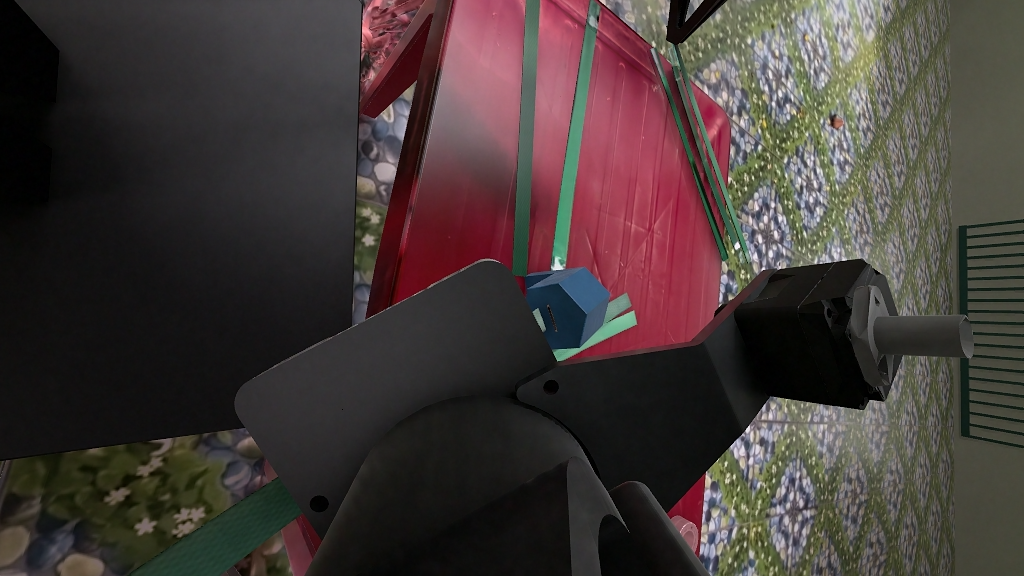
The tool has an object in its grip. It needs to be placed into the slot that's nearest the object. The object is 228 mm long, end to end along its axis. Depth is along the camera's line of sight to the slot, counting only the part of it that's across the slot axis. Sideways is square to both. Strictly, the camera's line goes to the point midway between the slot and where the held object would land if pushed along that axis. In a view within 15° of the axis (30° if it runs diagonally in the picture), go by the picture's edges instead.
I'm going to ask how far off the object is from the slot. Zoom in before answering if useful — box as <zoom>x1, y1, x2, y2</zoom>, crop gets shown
<zoom>500, 260, 600, 360</zoom>
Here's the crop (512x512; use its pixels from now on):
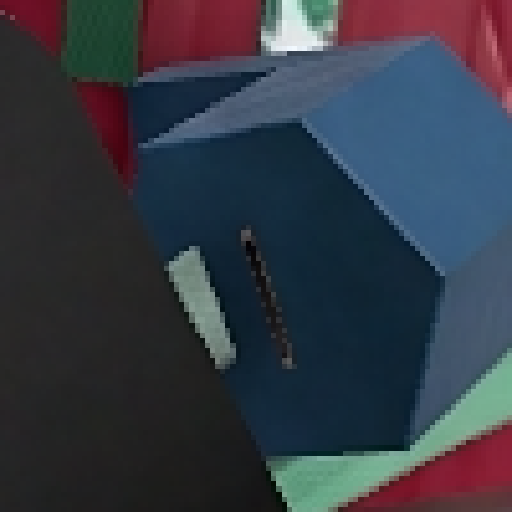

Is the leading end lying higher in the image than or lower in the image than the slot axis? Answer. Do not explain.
Higher

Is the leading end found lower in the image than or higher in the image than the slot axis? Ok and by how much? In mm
Higher, 3.7 mm
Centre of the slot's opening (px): (268, 298)
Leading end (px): (216, 301)
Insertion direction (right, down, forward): [0.58, -0.31, 0.75]
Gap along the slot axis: 10.6 mm
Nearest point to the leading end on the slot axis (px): (227, 328)
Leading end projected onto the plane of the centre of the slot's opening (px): (257, 271)
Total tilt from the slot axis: 1°
